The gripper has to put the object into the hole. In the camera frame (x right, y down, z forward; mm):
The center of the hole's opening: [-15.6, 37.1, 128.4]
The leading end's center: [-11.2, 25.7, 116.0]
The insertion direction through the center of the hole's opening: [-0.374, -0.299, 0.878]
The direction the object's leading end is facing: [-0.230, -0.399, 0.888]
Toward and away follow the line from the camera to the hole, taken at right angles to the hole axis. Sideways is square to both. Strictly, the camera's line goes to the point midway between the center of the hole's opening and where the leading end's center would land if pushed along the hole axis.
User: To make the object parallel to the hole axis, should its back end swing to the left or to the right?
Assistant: Right
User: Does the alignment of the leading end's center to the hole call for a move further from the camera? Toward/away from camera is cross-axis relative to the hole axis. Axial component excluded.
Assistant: Yes
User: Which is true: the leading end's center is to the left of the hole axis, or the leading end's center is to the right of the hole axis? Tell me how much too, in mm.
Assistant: 6.4 mm right
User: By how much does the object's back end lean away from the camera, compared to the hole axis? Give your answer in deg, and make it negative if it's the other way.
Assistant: 2
